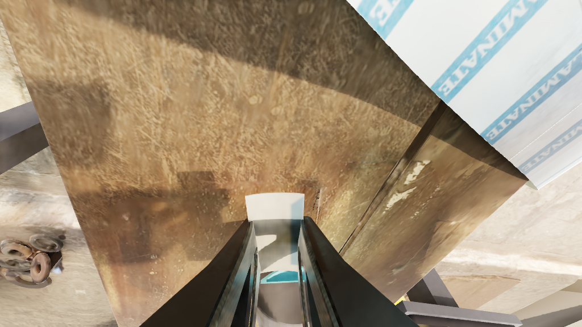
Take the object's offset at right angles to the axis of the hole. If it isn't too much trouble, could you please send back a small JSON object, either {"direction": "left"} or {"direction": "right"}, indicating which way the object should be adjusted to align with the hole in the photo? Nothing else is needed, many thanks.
{"direction": "right"}
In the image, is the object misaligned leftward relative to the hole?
Yes
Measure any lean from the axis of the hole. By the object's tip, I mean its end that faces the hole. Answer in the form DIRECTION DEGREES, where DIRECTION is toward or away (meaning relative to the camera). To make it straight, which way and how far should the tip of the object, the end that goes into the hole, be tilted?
away 3
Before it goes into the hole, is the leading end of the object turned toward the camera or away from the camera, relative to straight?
toward
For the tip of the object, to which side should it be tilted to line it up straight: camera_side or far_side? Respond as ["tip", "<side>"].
["tip", "far_side"]
